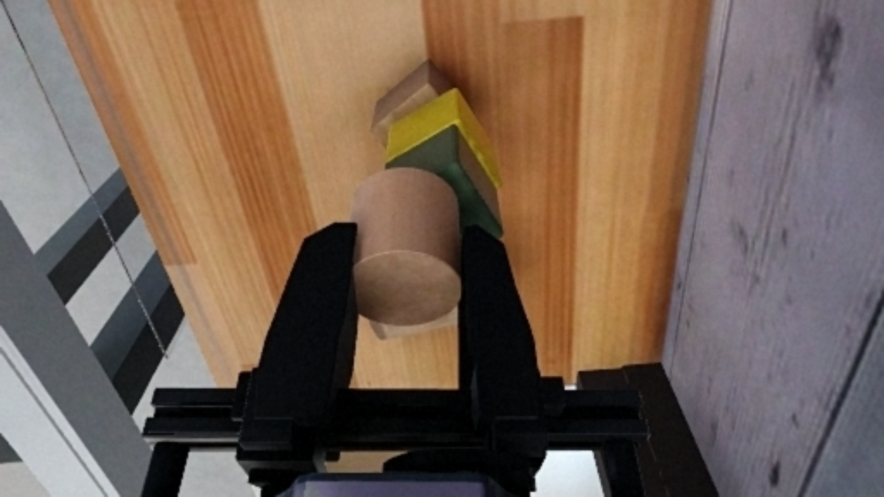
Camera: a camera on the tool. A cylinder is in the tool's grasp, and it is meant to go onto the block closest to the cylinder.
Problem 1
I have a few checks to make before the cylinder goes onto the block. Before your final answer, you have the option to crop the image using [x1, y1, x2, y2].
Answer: [240, 0, 620, 380]
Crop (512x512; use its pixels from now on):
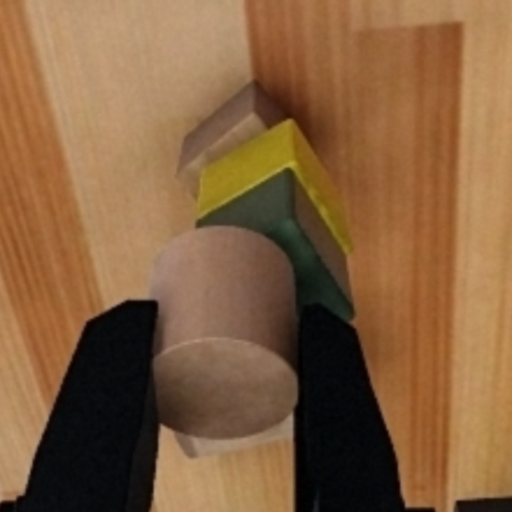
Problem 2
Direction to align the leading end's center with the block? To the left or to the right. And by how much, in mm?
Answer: right, 10 mm
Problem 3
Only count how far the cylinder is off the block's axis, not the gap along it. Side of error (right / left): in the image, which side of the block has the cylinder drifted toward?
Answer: Left
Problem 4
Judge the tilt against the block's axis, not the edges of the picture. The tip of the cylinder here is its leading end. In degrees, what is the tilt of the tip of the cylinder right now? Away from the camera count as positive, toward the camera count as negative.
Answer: -13°
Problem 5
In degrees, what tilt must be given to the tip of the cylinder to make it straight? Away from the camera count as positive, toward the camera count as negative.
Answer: +13°
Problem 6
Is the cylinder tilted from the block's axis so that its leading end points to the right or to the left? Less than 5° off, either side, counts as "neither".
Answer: neither
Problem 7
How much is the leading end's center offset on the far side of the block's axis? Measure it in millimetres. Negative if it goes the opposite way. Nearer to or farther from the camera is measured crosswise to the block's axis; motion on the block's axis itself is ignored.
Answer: -7
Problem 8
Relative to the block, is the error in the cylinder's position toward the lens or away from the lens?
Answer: Toward the lens
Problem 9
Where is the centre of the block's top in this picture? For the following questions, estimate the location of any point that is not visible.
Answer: [272, 300]
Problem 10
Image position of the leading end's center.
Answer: [222, 280]
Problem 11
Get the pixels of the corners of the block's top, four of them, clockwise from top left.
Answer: [181, 279], [293, 219], [359, 321], [253, 372]
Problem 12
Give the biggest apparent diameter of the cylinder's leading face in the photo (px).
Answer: 143 px
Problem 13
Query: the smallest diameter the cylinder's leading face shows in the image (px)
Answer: 102 px
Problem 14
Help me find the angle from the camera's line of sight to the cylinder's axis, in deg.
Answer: 44°
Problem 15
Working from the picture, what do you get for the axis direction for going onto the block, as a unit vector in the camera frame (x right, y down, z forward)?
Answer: [-0.01, -0.57, 0.82]
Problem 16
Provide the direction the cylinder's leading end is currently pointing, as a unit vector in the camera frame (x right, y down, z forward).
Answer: [-0.02, -0.74, 0.67]
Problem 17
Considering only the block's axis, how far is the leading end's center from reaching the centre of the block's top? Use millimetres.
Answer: 5 mm
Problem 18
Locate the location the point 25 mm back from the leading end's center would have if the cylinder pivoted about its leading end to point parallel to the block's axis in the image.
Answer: [216, 354]
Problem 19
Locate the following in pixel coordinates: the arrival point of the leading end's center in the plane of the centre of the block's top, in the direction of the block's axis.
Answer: [223, 268]
